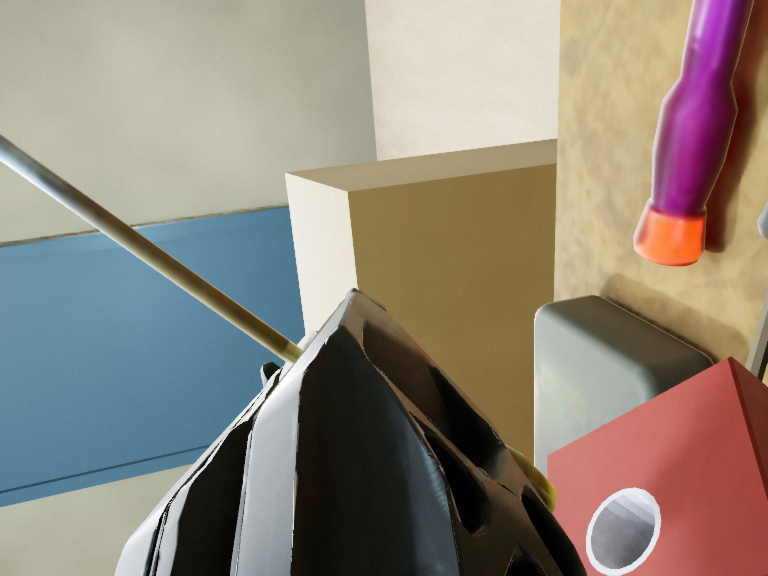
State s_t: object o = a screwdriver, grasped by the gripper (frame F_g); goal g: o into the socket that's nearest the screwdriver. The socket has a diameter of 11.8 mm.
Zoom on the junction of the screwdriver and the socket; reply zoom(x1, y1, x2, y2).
zoom(460, 336, 700, 576)
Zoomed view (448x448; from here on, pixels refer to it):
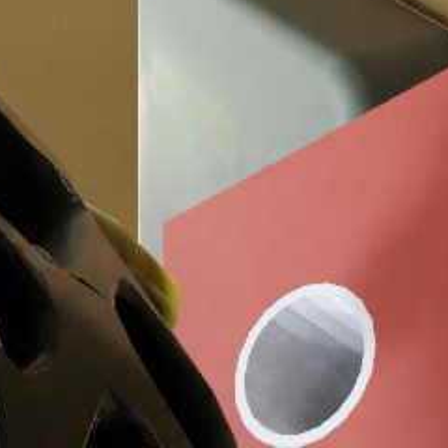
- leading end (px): (140, 319)
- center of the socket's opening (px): (302, 363)
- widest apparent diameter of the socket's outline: 148 px
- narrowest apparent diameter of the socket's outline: 108 px
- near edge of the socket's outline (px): (351, 394)
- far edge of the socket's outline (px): (257, 334)
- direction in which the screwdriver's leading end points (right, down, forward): [0.79, 0.54, 0.30]
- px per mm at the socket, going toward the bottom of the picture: 12.6
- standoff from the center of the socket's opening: 16.4 mm
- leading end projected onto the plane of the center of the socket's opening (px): (289, 417)
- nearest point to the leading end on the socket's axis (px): (156, 263)
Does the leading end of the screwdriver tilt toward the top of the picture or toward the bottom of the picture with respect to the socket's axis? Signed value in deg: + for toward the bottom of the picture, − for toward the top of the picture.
-1
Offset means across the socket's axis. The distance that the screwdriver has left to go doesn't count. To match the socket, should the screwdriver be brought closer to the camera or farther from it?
Farther
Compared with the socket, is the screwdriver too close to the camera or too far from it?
Too close
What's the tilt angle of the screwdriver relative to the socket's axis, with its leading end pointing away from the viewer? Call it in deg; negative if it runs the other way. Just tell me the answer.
0
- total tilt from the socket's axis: 1°
